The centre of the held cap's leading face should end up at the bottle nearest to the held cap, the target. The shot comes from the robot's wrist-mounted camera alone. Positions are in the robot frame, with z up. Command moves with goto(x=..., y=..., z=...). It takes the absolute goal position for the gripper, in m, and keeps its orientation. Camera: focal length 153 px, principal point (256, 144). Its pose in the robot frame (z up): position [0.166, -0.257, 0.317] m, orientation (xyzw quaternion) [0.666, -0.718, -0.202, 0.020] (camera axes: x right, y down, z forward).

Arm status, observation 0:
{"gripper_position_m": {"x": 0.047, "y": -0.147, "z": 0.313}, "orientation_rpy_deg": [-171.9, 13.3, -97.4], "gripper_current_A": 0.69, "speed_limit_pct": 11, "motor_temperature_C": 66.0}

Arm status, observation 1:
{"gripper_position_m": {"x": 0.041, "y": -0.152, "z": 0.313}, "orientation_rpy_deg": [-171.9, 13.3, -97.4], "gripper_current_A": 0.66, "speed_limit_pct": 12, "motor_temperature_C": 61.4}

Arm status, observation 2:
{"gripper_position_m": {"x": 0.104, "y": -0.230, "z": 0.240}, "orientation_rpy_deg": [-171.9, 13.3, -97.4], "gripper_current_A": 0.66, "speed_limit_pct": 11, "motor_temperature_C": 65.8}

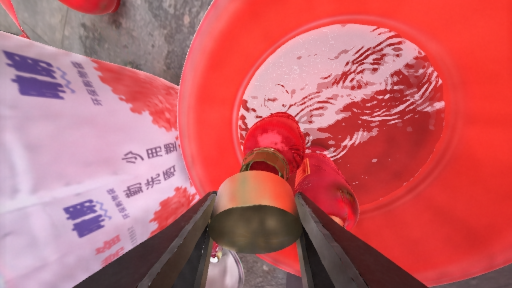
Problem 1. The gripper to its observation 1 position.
goto(x=0.041, y=-0.152, z=0.313)

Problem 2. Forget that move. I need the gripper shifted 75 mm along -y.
goto(x=0.104, y=-0.305, z=0.240)

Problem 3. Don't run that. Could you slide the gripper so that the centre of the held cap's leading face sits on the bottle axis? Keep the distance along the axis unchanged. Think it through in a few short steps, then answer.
Now at {"x": 0.104, "y": -0.230, "z": 0.240}
Move by {"x": -0.010, "y": 0.005, "z": 0.000}
x: 0.104 - 0.010 = 0.094
y: -0.230 + 0.005 = -0.225
z: 0.240 + 0.000 = 0.240
=> goto(x=0.094, y=-0.225, z=0.240)
